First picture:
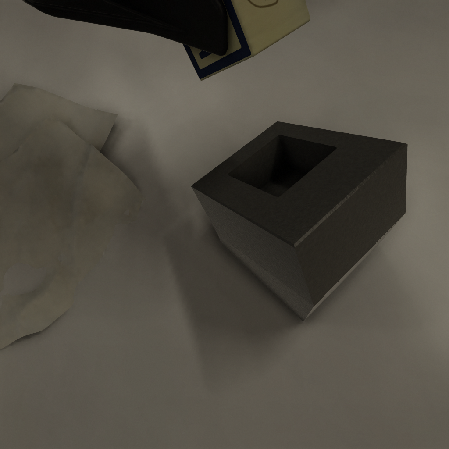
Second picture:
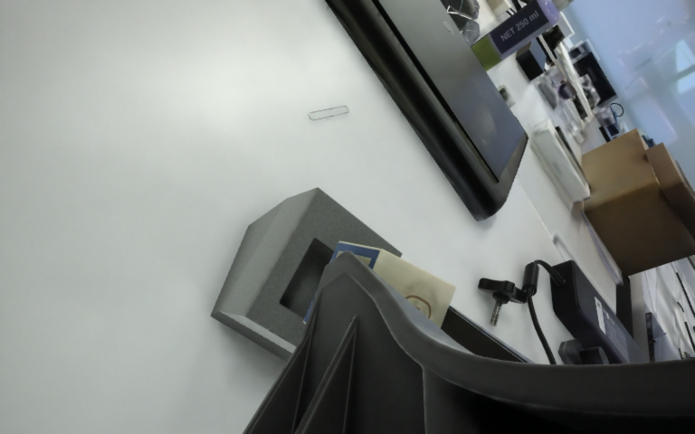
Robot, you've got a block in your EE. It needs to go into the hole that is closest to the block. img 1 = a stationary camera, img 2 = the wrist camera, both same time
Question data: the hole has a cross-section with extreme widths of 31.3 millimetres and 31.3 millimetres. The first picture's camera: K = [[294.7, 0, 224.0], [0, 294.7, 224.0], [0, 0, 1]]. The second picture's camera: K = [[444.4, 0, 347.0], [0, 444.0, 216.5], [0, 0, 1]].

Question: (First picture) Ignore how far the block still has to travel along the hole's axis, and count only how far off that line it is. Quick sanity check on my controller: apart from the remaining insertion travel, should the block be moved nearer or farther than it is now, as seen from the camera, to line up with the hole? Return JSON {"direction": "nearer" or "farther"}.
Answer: {"direction": "nearer"}

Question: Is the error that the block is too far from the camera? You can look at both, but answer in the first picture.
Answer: Yes

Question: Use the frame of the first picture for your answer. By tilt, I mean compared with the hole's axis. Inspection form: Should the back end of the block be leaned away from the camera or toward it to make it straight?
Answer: The back end should be leaned 10° toward the camera.

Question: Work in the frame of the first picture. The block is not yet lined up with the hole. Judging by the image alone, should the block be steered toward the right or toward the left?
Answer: Toward the left

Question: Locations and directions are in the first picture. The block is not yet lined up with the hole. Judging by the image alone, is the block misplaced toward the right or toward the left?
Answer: Toward the right

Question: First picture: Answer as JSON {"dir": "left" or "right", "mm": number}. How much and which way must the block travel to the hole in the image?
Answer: {"dir": "left", "mm": 1.9}

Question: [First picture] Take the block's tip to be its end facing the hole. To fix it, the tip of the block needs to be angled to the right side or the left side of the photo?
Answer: It needs to be angled to the left side.

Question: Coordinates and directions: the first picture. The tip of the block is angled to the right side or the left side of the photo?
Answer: It is angled to the right side.
